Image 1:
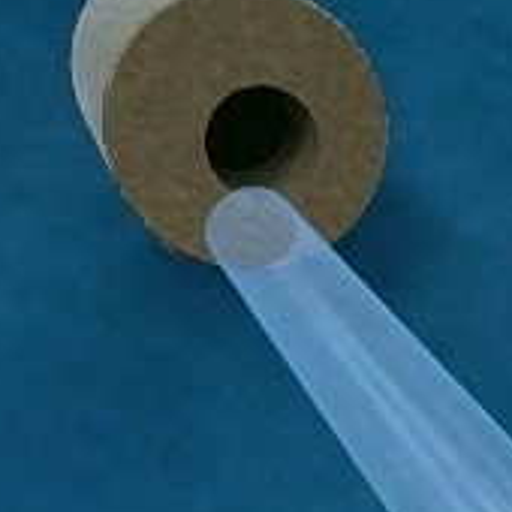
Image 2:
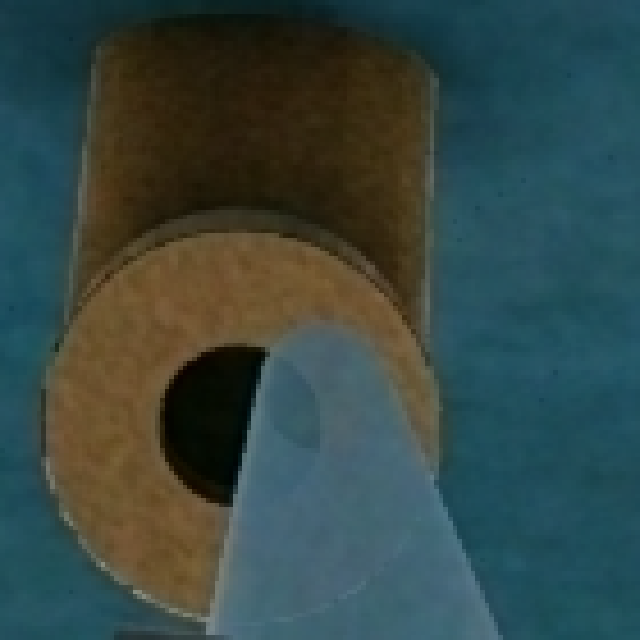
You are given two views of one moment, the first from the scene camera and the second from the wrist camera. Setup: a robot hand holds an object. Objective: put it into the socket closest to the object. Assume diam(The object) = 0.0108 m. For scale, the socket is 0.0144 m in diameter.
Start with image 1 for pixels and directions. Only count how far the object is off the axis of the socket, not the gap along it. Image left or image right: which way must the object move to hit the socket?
Image right
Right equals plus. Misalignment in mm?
-6.1 mm
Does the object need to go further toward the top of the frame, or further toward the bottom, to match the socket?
Further toward the top
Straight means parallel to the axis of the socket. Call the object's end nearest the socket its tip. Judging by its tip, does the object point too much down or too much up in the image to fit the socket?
up
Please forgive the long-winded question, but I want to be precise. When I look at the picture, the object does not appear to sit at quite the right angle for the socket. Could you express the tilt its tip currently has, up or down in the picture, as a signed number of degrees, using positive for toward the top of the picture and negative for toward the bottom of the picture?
+3°
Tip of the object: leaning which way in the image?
Left
